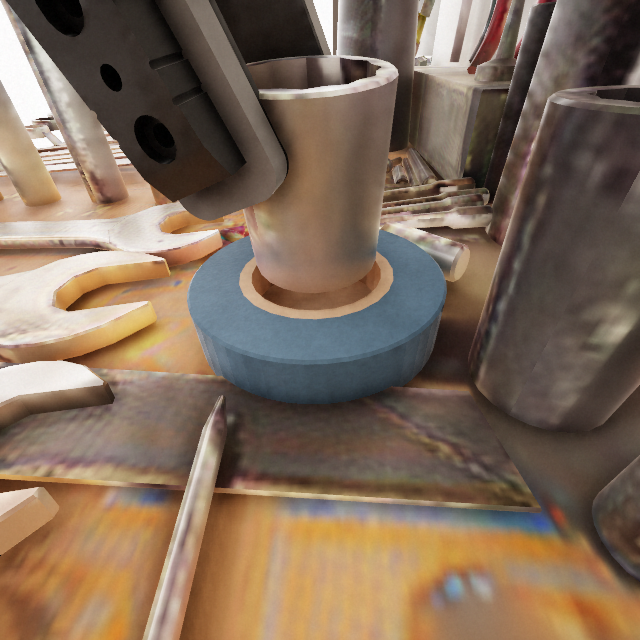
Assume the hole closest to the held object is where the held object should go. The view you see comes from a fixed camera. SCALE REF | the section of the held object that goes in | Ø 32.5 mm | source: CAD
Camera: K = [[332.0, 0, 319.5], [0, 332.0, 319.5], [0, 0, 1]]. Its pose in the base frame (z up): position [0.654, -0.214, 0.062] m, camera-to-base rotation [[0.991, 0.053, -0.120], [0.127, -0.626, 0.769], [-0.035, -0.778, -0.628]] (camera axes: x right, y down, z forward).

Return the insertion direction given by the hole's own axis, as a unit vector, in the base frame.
[0.00, 0.00, -1.00]
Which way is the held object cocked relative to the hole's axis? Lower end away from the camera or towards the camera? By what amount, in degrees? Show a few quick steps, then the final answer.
Lower end at (315, 253)
30 mm back along its center line: (308, 132)
If it were straight, that would be at (310, 127)
The difference has a component of 3.2 px towards the camera
At about 0.86 px/mm, that's 3.2 / 0.86 = 3.7 mm
Its upper end leans asin(3.7 / 30) = 7° that way, so its lower end points away from the camera
So: 7 degrees away
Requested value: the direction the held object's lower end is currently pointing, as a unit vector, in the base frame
[-0.01, 0.13, -0.99]
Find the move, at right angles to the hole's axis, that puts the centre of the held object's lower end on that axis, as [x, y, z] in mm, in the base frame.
[0.2, -2.6, 0.0]
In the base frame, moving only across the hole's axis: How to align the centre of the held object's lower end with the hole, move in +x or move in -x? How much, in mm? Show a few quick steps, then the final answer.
Move right ≈ -0.2 mm, along [0.99, 0.16, 0.00]
Move away from the camera ≈ -2.6 mm, along [-0.16, 0.99, 0.00]
x: -0.2 × 0.99 + -2.6 × -0.16 = 0.2 mm
So: 0.2 mm +x
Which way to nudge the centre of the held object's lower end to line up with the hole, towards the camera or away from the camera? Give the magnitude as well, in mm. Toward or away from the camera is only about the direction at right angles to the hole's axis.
2.6 mm towards
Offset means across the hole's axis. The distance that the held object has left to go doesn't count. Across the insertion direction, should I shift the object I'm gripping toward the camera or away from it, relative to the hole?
I should shift it toward the camera.
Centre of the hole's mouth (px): (316, 271)
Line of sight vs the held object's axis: 55 degrees
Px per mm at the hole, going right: 3.7
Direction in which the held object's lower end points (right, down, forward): [0.04, 0.69, 0.72]
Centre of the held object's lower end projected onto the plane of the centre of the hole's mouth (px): (316, 266)
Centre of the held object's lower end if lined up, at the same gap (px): (315, 258)
